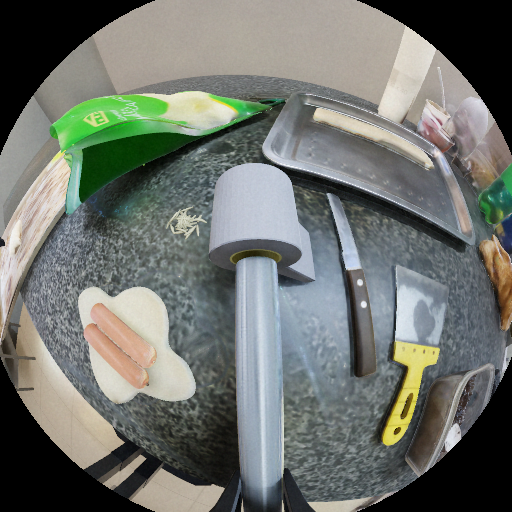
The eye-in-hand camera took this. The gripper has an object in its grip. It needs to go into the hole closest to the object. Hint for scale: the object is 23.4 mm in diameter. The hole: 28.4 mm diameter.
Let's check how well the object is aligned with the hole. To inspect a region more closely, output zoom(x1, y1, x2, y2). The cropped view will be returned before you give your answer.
zoom(130, 200, 360, 430)
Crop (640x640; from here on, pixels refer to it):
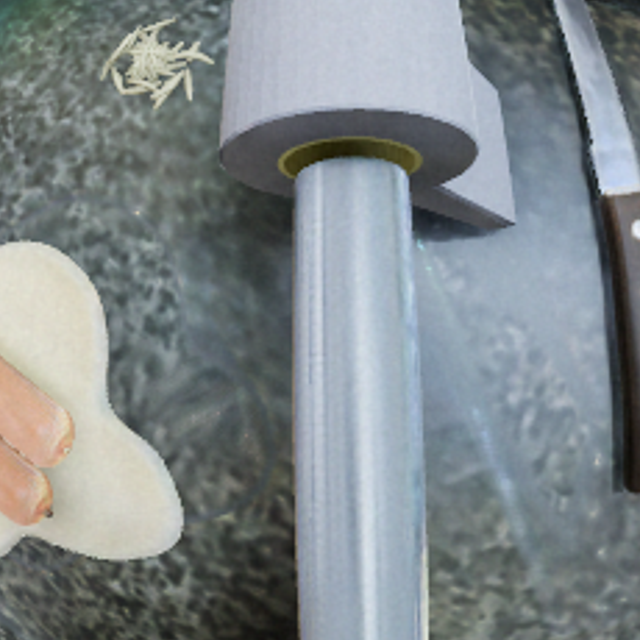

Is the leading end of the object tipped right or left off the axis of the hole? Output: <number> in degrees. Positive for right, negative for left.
0

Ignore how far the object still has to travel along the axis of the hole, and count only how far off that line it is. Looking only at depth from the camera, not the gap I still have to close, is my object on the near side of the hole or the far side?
It's on the near side.

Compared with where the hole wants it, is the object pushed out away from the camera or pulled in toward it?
Pulled in

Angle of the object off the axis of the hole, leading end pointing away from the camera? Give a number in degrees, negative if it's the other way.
5

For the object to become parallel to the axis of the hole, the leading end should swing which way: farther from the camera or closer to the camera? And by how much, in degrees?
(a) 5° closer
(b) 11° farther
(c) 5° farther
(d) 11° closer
a

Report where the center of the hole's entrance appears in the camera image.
(349, 165)

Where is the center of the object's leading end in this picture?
(351, 180)

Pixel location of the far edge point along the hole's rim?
(350, 185)

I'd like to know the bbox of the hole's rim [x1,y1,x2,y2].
[284, 139, 415, 185]

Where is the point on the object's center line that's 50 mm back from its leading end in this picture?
(358, 431)

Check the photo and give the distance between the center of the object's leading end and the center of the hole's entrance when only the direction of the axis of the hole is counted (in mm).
4.7 mm

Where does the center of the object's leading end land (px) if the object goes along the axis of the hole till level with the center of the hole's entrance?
(350, 159)
